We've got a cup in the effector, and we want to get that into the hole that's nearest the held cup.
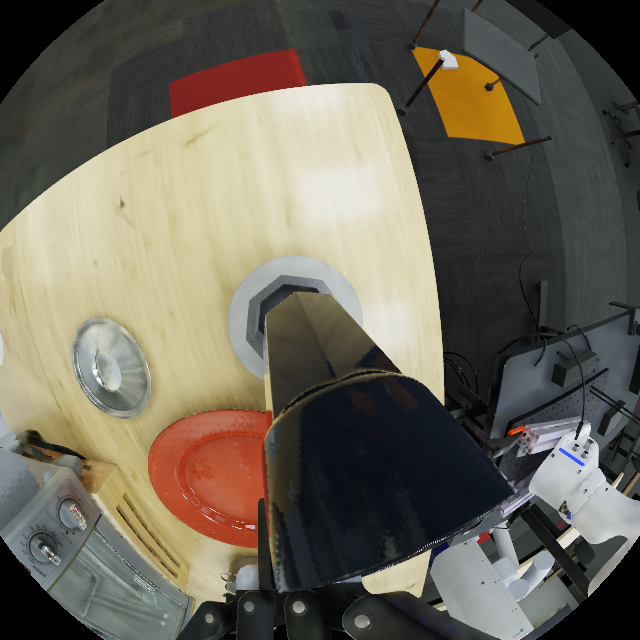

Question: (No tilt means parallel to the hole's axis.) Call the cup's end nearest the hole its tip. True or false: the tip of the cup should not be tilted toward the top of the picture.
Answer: True

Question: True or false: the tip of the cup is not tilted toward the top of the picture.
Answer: False

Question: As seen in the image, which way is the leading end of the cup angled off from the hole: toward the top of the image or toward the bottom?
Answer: top

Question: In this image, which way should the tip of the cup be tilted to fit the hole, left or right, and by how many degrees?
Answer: Right, 9 degrees

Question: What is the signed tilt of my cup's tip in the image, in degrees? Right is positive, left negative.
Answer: -9°

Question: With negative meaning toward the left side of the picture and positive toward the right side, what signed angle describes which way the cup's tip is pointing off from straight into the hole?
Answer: -9°

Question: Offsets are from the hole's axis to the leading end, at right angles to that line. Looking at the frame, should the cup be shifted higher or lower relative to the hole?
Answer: Lower

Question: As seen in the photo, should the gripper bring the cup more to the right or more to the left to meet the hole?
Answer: It should bring it more to the left.

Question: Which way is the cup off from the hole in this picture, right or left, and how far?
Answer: Right, 5.0 mm

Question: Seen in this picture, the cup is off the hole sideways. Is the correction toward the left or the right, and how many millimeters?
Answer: Toward the left, 5.0 mm
